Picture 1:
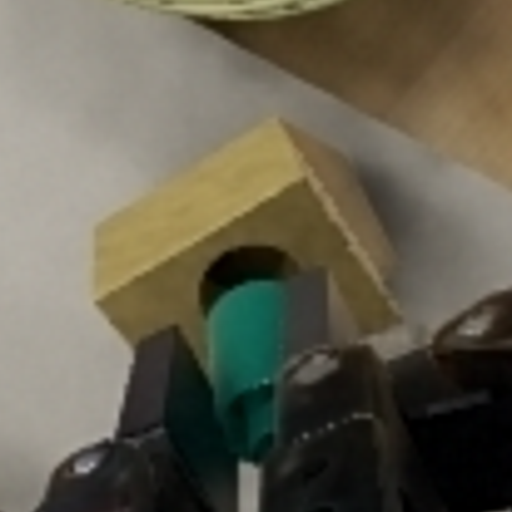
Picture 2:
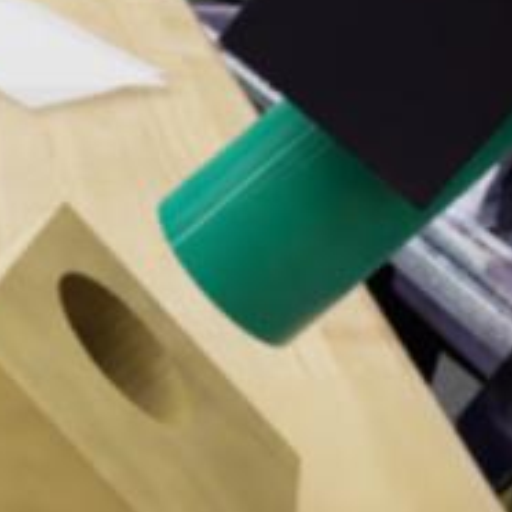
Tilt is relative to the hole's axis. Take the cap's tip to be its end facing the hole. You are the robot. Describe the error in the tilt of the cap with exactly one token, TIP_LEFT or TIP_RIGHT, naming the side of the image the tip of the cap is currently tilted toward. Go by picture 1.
TIP_RIGHT

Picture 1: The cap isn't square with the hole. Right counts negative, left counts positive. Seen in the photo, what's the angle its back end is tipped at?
4°
